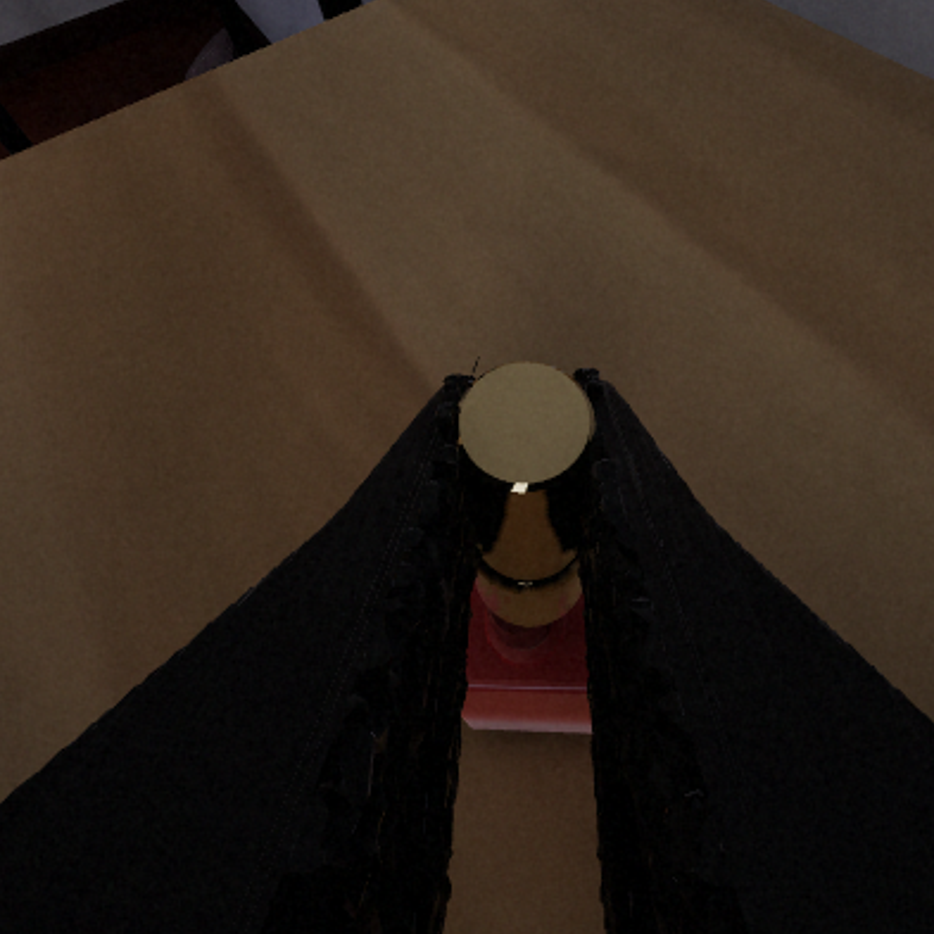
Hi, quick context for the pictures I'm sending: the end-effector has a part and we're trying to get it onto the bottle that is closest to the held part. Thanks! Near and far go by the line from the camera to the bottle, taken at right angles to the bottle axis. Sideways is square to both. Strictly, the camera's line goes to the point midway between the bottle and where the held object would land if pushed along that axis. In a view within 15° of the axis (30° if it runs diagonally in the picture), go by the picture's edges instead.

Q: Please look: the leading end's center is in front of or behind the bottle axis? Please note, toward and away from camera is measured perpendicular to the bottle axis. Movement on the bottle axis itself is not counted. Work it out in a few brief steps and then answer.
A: Leading end at [530, 561], bottle at [518, 600]
Gap along the axis ≈ 18.7 mm
Pushed straight on, it lands at [541, 600]
Its miss has a component of 9.8 px toward the viewer
Scale that way ≈ 6.42 px/mm
Offset = 9.8 / 6.42 = 1.5 mm
So: In front

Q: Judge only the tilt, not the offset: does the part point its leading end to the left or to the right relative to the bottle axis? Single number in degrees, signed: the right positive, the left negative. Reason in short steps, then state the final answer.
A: Leading end at [530, 561]
30 mm back along its center line: [526, 474]
If it were straight, that would be at [503, 474]
The difference has a component of 21.5 px to the right
At about 8.44 px/mm, that's 21.5 / 8.44 = 2.5 mm
Its back end leans asin(2.5 / 30) = 5° that way, so its leading end points to the left
So: -5

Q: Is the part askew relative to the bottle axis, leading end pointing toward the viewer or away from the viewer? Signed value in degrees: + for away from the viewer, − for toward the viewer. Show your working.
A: If it were straight, the part would be seen about 19° from end-on
It's seen about 18° from end-on
Its back end leans 19 - 18 = 1° toward the viewer, so its leading end points away from the viewer
So: 1

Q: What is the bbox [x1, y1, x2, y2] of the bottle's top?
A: [488, 568, 548, 634]

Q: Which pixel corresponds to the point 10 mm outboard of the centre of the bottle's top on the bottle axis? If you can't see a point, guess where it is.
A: [510, 581]
